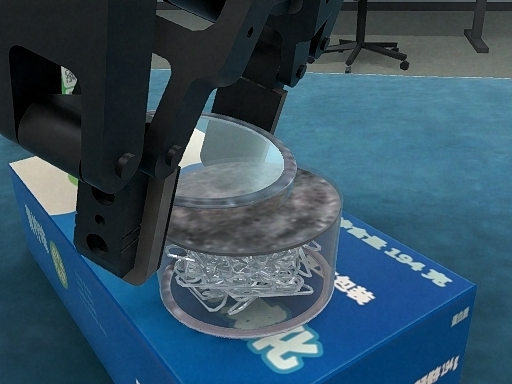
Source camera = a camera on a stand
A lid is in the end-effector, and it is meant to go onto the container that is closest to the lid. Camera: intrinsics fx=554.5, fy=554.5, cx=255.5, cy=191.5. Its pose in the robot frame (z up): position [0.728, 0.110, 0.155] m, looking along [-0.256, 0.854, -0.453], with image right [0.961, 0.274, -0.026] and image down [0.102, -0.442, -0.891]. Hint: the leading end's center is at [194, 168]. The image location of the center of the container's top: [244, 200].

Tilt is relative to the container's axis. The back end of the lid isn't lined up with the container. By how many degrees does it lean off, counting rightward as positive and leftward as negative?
+9.7°
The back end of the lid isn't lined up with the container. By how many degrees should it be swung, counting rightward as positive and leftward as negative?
-9.7°
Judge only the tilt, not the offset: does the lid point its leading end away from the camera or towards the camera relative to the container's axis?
Away
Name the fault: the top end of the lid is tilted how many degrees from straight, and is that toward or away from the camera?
4.3 degrees toward the camera
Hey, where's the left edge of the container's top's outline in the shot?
[144, 206]
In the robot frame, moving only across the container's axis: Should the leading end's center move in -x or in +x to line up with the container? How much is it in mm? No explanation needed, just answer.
+x, 16 mm
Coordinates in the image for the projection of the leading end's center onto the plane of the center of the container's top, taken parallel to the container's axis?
[195, 191]
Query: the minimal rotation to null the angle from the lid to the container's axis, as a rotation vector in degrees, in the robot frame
[-1, -11, 0]
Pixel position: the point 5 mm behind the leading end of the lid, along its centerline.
[195, 153]
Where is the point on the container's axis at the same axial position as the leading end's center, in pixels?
[243, 176]
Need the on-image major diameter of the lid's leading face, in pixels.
204 px
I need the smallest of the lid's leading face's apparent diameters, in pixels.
97 px
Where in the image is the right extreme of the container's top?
[341, 194]
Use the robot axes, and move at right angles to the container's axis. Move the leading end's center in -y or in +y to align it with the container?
-y
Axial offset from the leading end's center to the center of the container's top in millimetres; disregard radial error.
8 mm
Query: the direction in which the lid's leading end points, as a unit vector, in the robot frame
[-0.18, 0.01, -0.98]
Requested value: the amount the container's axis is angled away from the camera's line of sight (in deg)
62.2 degrees
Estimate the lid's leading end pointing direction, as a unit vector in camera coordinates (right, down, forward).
[-0.15, 0.85, 0.50]
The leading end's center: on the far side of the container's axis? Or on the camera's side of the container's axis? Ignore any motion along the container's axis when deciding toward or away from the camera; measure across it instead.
Far side
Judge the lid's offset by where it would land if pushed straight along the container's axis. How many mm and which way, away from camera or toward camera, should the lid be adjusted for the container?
8 mm toward the camera.
